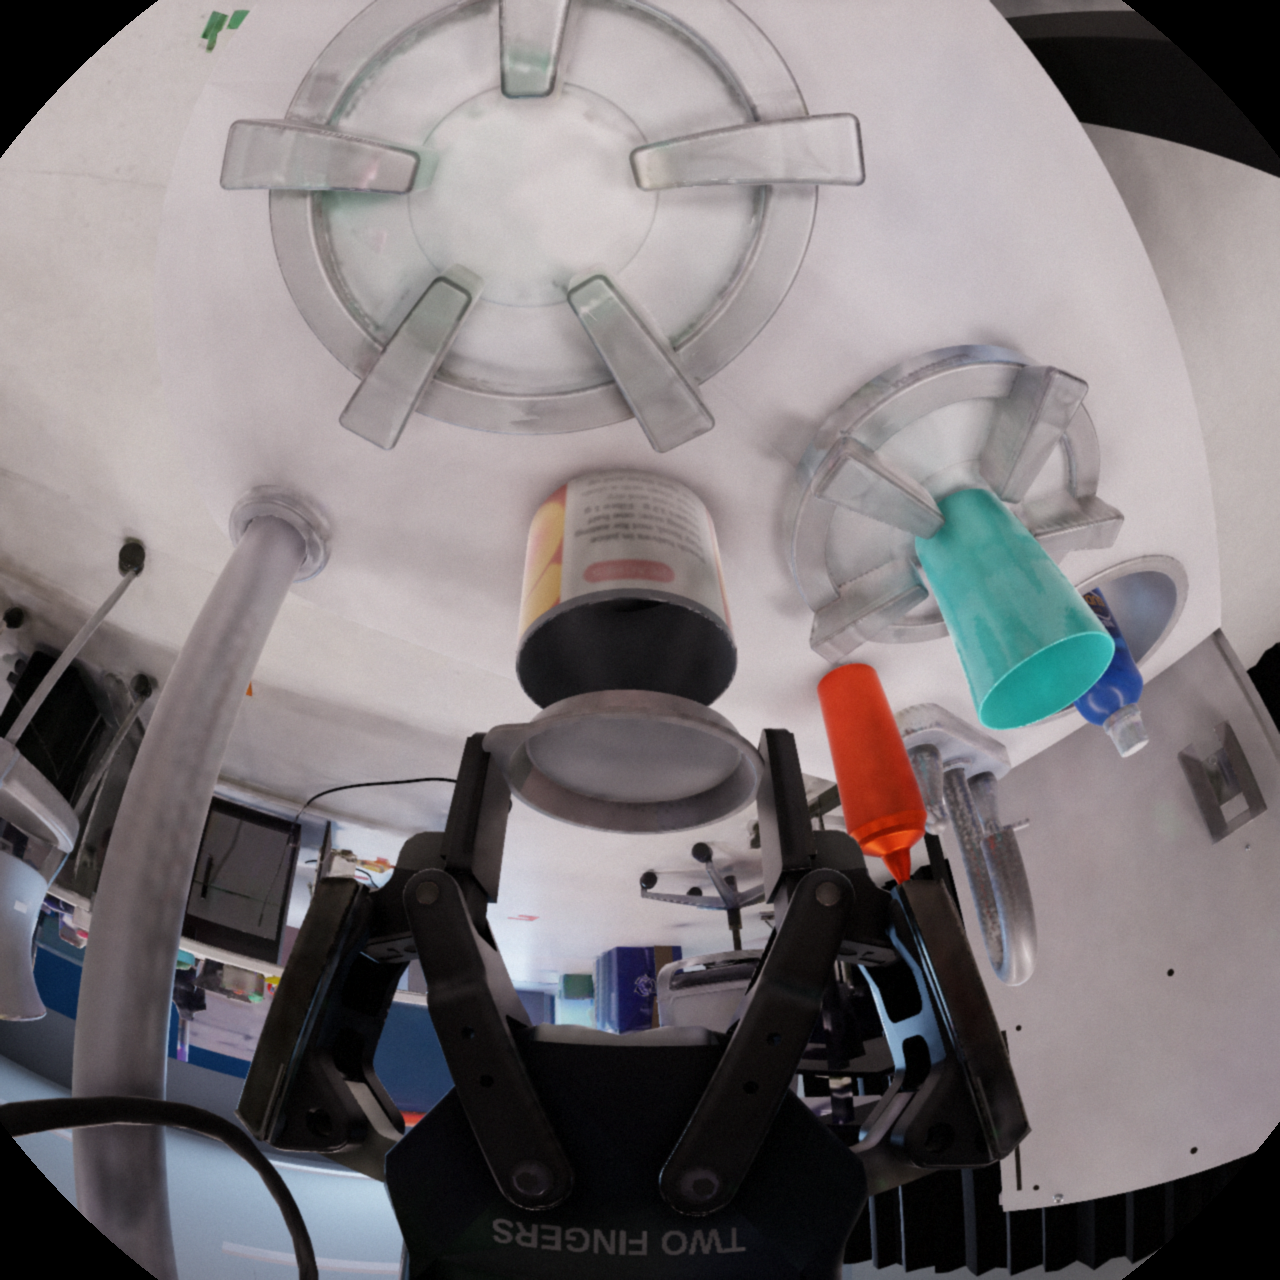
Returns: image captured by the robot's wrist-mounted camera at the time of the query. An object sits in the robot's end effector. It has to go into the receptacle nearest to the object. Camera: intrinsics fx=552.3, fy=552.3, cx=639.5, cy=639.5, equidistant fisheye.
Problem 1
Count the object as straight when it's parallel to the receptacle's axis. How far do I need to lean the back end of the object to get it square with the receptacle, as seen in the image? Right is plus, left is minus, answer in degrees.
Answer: 5°

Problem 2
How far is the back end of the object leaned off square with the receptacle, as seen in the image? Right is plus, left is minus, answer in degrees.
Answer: -5°

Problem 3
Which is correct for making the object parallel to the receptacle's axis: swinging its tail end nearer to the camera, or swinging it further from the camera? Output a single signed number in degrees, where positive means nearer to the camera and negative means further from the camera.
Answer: -2
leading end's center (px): (633, 754)
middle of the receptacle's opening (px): (627, 674)
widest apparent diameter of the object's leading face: 224 px
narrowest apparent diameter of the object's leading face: 112 px
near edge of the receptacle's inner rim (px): (623, 598)
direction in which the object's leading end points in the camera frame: [0.04, -0.75, 0.66]
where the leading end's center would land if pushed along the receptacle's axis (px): (629, 674)
